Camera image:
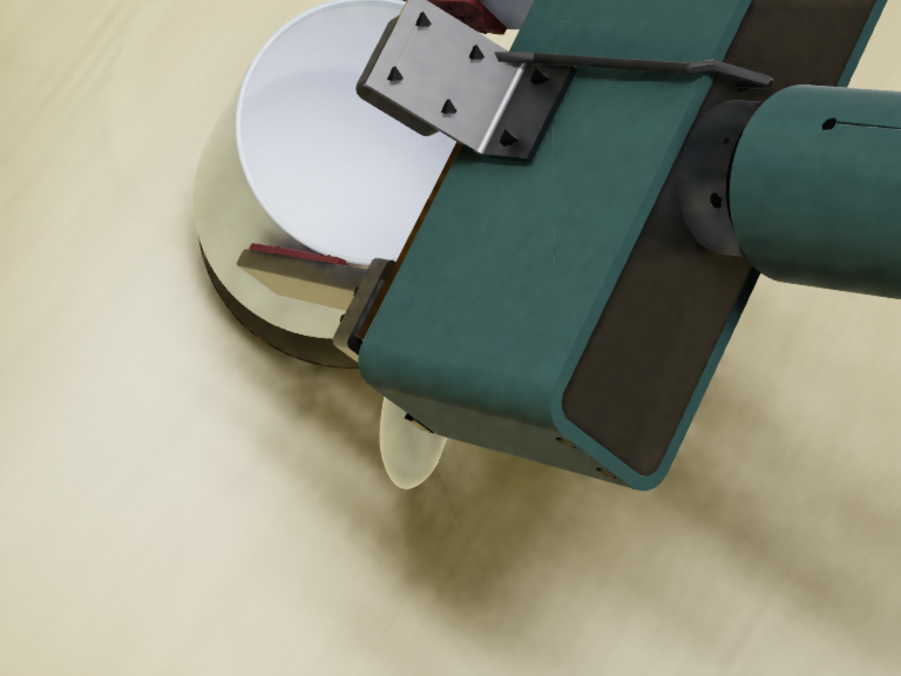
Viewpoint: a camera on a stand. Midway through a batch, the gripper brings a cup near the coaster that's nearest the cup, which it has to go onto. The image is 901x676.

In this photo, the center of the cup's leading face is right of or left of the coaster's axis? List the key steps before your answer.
Bottom at [331, 203], coaster at [353, 215]
Gap along the axis ≈ 27.3 mm
Pushed straight on, it lands at [333, 229]
Its miss has a component of 21.3 px left
Scale that way ≈ 3.1 px/mm
Offset = 21.3 / 3.1 = 6.9 mm
Answer: Left

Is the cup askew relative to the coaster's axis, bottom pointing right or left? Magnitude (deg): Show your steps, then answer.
Bottom at [331, 203]
50 mm back along its center line: [353, 165]
If it were straight, that would be at [327, 150]
The difference has a component of 24.7 px right
At about 3.42 px/mm, that's 24.7 / 3.42 = 7.2 mm
Its tail end leans asin(7.2 / 50) = 8° that way, so its bottom points left
Answer: Left, 8 degrees

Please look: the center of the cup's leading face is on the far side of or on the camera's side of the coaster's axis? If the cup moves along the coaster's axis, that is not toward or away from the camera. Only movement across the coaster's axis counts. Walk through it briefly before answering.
Bottom at [331, 203], coaster at [353, 215]
Gap along the axis ≈ 27.3 mm
Pushed straight on, it lands at [333, 229]
Its miss has a component of 13.0 px towards the camera
Scale that way ≈ 2.96 px/mm
Offset = 13.0 / 2.96 = 4.4 mm
Answer: Camera's side

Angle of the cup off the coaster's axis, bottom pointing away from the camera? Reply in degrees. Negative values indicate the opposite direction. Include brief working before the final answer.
Bottom at [331, 203]
50 mm back along its center line: [353, 165]
If it were straight, that would be at [327, 150]
The difference has a component of 15.4 px towards the camera
At about 3.24 px/mm, that's 15.4 / 3.24 = 4.8 mm
Its tail end leans asin(4.8 / 50) = 6° that way, so its bottom points away from the camera
Answer: +6

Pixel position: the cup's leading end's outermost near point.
[336, 339]

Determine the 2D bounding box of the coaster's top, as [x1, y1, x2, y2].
[197, 69, 508, 365]

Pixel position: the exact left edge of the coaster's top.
[195, 223]

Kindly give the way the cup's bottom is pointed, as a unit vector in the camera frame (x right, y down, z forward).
[-0.17, 0.17, 0.97]

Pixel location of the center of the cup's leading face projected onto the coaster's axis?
[352, 188]
